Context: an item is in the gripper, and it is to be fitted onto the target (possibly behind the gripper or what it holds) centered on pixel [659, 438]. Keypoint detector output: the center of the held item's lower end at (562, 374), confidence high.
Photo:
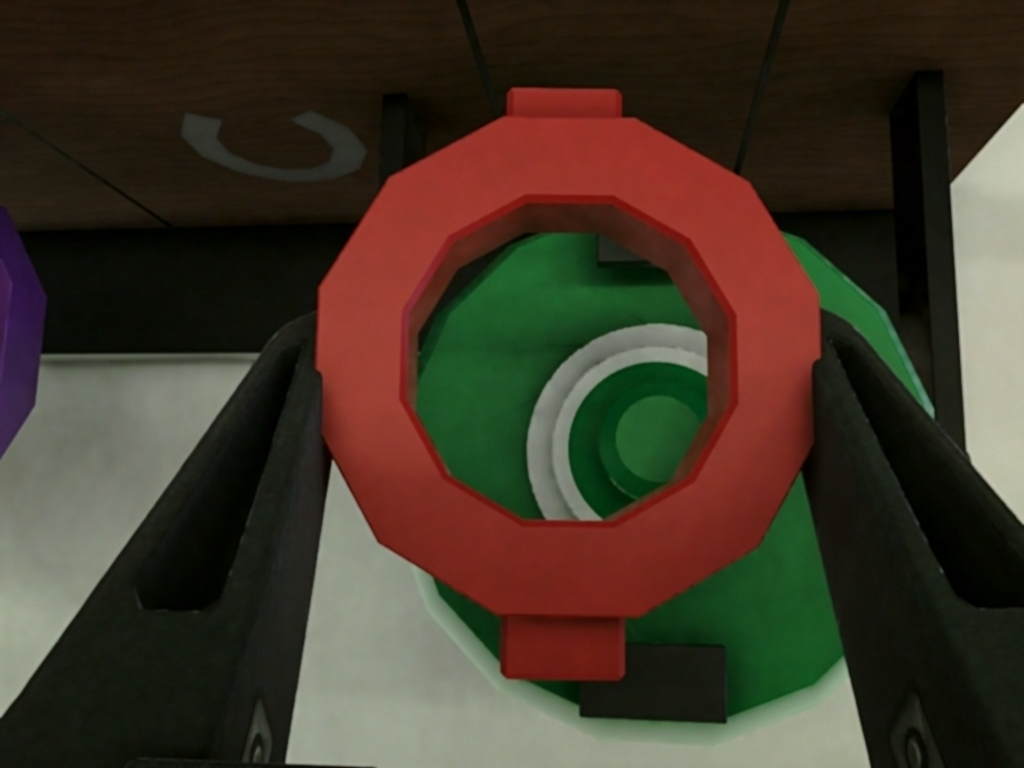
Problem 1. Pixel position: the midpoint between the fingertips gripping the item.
(562, 339)
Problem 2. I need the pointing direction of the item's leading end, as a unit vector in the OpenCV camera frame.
[-0.01, 0.14, 0.99]
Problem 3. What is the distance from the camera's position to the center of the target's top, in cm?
15.1 cm
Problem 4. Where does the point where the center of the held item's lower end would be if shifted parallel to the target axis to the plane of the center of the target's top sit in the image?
(573, 401)
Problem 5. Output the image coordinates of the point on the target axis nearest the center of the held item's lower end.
(665, 417)
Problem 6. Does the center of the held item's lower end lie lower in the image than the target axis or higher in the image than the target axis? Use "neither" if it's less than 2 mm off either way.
Higher
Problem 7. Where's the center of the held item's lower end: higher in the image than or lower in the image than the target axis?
Higher
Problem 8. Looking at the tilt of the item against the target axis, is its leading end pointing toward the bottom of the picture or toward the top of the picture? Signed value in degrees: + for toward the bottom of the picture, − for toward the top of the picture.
-1
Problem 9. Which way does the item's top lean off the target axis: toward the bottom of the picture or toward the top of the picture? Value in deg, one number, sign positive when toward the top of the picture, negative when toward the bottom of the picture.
-1
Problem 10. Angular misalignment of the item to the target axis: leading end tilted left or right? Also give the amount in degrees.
8° left
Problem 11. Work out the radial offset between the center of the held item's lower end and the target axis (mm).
15.2
